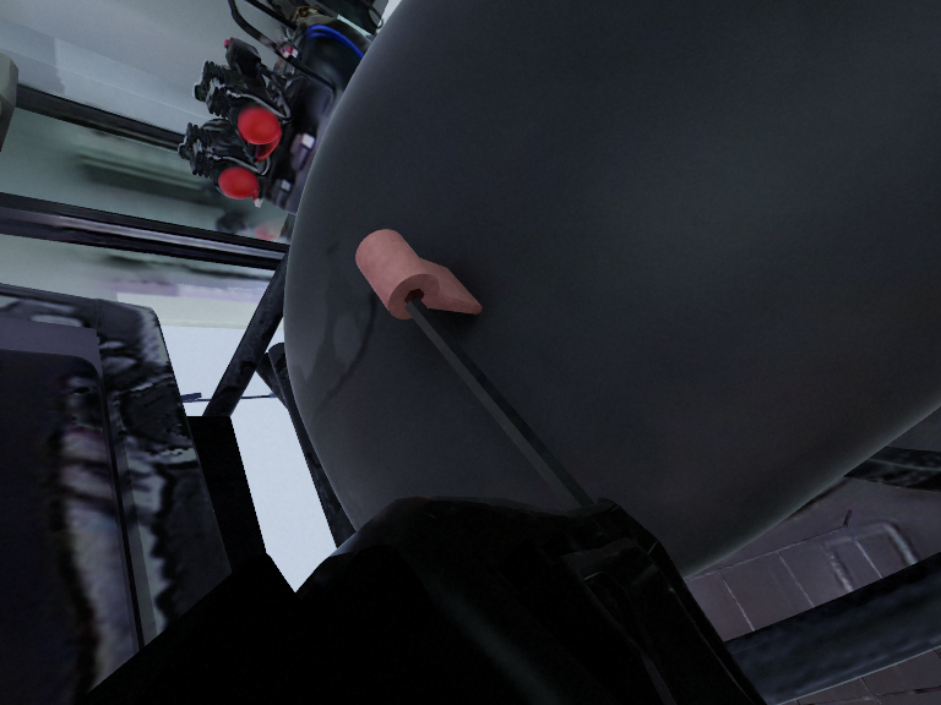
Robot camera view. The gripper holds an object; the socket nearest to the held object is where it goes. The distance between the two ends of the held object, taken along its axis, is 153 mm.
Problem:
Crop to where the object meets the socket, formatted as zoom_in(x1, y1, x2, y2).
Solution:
zoom_in(340, 230, 470, 360)
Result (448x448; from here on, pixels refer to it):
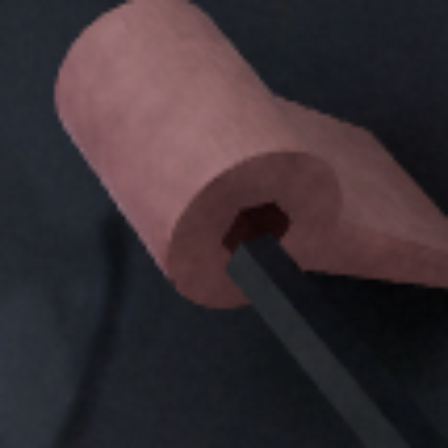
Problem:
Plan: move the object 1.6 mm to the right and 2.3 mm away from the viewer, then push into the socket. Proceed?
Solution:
No. Tilt the object's back end 2° to the left, pivoting on its leading end. Then make that move, and guide it straight in.
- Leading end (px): [254, 260]
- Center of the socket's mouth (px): [257, 232]
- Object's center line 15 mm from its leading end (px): [350, 378]
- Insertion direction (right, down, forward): [-0.53, -0.67, 0.52]
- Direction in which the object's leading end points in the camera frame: [-0.56, -0.65, 0.51]
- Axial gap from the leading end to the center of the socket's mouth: 4.2 mm
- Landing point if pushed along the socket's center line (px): [230, 228]
